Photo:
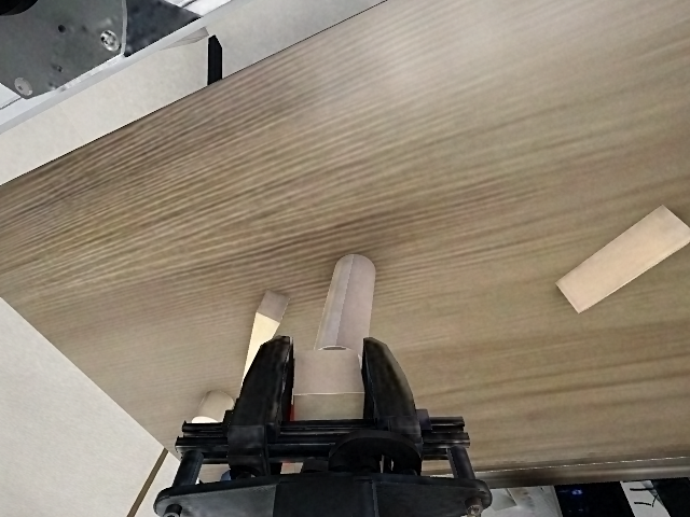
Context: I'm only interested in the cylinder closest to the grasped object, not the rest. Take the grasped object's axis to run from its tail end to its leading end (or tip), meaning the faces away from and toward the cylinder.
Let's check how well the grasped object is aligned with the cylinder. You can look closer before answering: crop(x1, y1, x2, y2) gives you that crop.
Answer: crop(260, 290, 430, 460)
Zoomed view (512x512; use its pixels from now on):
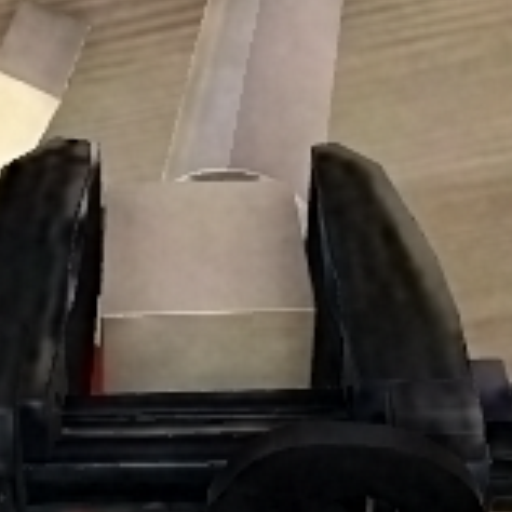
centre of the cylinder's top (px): [233, 230]
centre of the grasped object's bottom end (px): [195, 338]
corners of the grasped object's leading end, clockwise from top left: [105, 182], [293, 178], [273, 474], [106, 480]
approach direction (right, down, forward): [0.14, -0.55, 0.83]
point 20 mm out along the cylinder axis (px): [215, 323]
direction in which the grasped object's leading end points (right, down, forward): [-0.09, -0.39, 0.92]
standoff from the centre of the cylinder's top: 23.3 mm
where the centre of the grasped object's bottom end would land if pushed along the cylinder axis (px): [218, 228]
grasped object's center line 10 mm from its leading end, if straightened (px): [183, 392]
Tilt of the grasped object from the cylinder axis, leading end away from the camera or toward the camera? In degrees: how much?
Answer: away, 13°
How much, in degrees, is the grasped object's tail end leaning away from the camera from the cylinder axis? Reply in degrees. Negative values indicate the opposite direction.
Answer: -13
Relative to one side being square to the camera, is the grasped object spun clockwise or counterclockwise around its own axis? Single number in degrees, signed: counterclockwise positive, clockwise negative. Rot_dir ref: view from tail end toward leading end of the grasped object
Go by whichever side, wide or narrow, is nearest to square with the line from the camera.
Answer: -4
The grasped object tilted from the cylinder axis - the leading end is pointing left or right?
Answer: left
